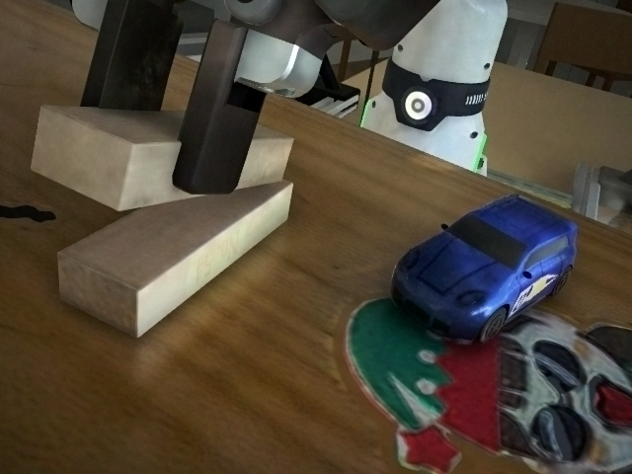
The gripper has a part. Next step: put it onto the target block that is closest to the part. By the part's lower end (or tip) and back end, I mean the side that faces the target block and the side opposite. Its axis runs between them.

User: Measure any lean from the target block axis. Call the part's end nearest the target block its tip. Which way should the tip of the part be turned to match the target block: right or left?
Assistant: Right
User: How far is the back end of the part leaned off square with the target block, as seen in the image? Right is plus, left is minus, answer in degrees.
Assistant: 10°
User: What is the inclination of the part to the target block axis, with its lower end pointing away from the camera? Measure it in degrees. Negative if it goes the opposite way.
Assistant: -12
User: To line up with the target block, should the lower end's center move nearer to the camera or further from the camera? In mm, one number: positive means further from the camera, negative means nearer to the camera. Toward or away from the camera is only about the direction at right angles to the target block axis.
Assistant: 4.7
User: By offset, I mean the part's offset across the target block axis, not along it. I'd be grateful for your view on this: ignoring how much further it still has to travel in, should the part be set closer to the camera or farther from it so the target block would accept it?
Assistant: farther
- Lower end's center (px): (179, 177)
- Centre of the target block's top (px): (193, 211)
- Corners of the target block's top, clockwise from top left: (53, 251), (230, 157), (295, 182), (138, 292)
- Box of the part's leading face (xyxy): [28, 155, 282, 212]
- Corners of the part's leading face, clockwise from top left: (28, 170), (217, 155), (282, 181), (119, 212)
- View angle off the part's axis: 75 deg
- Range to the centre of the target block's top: 17.3 cm
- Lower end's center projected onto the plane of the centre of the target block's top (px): (177, 218)
